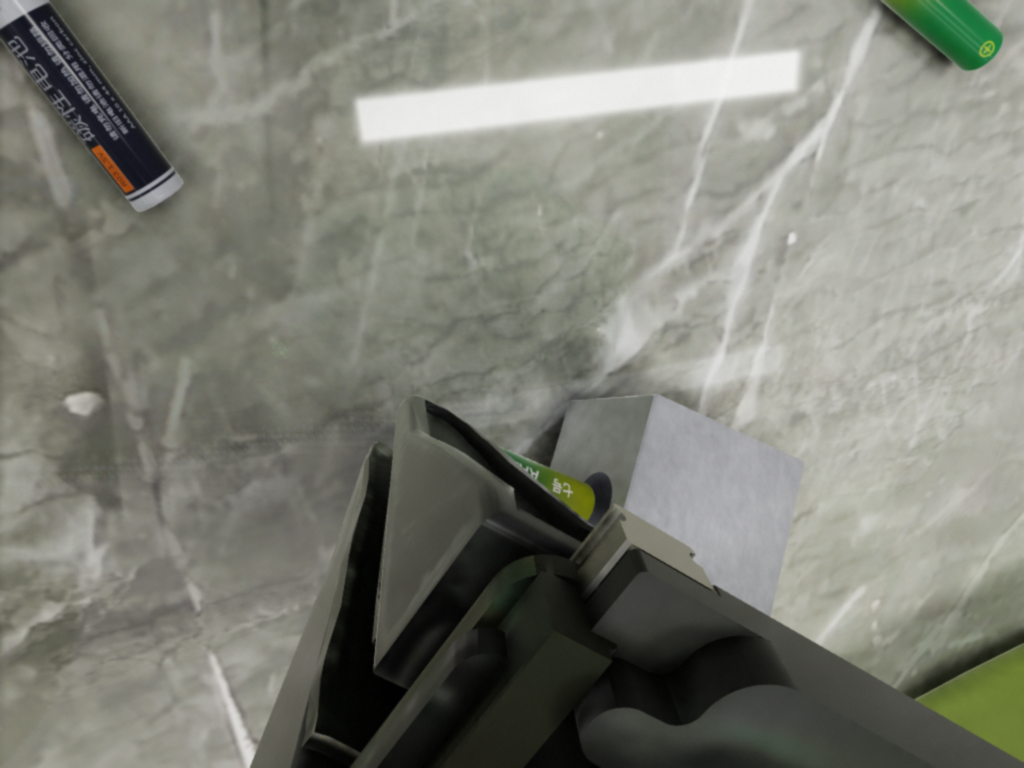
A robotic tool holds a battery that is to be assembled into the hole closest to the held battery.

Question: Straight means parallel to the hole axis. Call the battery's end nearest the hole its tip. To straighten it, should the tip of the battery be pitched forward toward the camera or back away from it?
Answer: The tip should be pitched forward toward the camera.
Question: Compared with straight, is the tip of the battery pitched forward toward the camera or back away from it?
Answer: The tip is pitched back away from the camera.
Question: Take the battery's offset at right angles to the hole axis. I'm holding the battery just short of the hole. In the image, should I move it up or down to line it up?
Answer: up
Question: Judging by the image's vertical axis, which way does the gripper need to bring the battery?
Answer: Up
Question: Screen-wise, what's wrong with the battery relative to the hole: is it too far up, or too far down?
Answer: It's too far down on the screen.
